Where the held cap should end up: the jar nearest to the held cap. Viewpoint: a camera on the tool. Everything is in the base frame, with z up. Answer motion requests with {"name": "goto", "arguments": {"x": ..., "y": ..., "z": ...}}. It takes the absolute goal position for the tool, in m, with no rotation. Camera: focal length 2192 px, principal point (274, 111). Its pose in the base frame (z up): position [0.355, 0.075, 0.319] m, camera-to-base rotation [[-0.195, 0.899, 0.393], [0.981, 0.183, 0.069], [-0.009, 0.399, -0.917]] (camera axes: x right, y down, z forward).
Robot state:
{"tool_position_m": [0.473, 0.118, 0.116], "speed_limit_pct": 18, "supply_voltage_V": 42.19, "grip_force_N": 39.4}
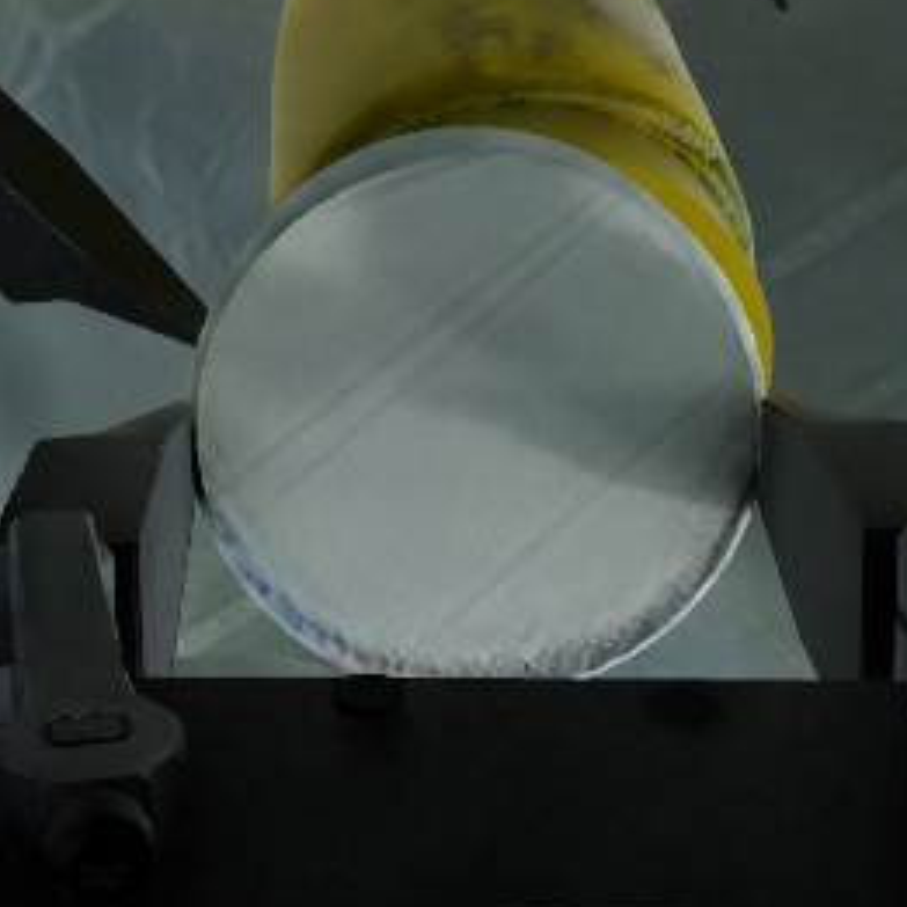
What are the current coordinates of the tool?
[0.473, 0.118, 0.116]
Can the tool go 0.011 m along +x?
{"name": "goto", "arguments": {"x": 0.484, "y": 0.118, "z": 0.116}}
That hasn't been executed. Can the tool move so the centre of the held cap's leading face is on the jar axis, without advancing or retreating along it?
{"name": "goto", "arguments": {"x": 0.474, "y": 0.126, "z": 0.116}}
